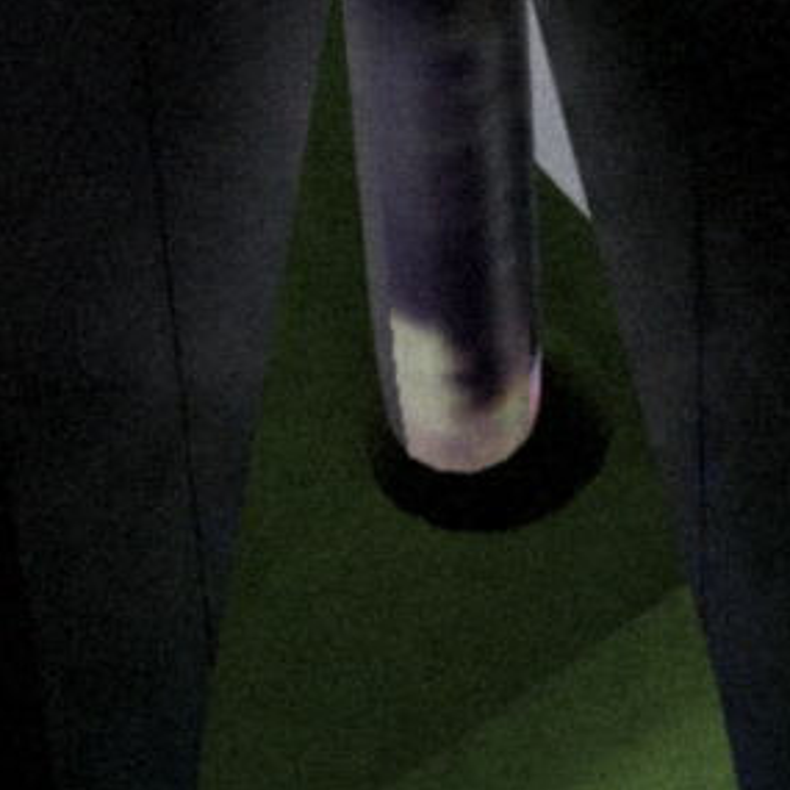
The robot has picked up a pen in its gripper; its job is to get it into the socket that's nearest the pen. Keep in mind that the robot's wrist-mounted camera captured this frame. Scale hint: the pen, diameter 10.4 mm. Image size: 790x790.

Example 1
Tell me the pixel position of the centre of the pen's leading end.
[462, 412]
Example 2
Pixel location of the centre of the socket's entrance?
[488, 421]
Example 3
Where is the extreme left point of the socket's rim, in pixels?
[361, 446]
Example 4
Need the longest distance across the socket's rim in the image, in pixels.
258 px
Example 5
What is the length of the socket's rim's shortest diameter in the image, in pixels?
211 px
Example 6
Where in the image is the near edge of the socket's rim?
[508, 531]
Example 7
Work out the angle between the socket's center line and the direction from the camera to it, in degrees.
36.0 degrees
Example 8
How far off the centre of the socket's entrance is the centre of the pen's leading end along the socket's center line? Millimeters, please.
0.6 mm
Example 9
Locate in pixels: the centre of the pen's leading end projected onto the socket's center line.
[487, 416]
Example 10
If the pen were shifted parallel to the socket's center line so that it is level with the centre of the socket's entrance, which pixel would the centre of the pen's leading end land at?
[463, 417]
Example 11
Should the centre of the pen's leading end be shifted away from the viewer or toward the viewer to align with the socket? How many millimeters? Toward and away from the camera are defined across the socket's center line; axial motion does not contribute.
Toward, 0.6 mm
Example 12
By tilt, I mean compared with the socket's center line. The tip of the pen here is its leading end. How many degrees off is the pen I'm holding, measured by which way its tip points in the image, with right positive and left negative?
-3.3°
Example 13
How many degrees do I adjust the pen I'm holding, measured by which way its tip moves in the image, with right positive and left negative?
3.3°
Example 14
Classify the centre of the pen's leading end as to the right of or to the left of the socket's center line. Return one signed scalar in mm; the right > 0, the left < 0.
-1.5
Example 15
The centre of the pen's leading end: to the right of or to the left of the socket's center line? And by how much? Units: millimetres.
Left, 1.5 mm
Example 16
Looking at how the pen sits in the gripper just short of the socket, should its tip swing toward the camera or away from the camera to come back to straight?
Its tip should swing 7.3° toward the camera.
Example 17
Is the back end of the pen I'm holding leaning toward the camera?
Yes.
